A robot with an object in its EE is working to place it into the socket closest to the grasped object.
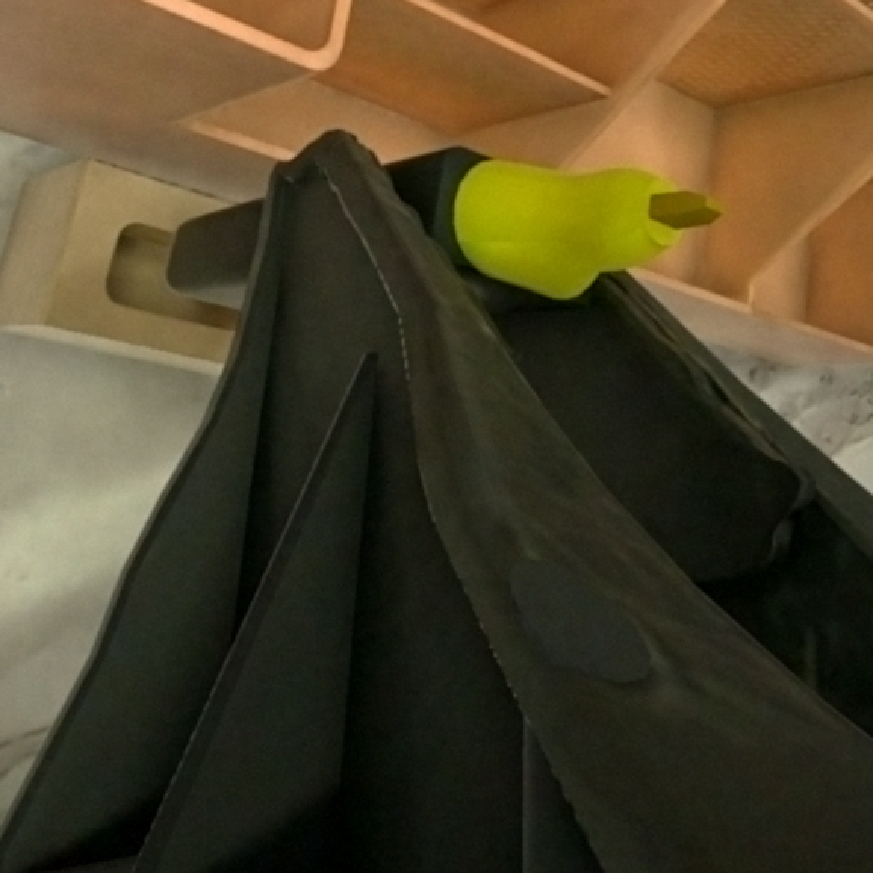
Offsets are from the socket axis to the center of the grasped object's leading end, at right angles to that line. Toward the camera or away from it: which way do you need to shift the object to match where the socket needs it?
Toward

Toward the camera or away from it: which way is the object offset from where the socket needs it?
Away
